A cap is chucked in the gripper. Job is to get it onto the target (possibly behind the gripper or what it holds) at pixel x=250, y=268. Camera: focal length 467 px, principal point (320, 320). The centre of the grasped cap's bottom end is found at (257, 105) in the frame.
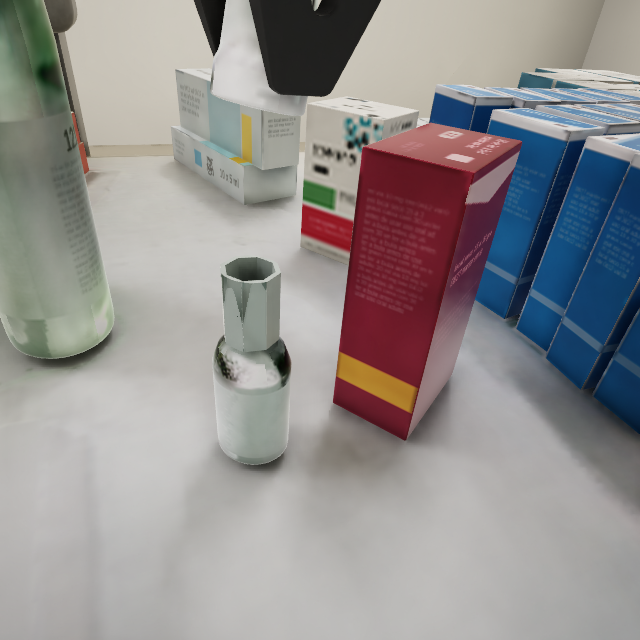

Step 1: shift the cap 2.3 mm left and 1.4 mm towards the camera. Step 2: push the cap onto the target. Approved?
No. Tilt the cap's top 9 degrees left and 5 degrees towards the camera, pivoting on its leading end. Then make that move, and slide it straight on.
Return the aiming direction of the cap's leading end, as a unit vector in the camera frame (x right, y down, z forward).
[-0.22, 0.86, 0.46]
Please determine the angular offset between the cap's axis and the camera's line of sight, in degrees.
85
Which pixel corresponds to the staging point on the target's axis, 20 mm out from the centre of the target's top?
(249, 199)
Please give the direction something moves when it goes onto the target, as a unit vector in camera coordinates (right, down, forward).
[-0.07, 0.82, 0.57]
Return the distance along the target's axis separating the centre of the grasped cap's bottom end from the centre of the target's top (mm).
42.4
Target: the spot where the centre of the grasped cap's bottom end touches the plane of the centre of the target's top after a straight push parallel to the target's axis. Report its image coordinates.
(258, 266)
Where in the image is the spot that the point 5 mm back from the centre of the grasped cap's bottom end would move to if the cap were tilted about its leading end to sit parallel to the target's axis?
(257, 81)
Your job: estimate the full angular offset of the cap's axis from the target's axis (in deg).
11
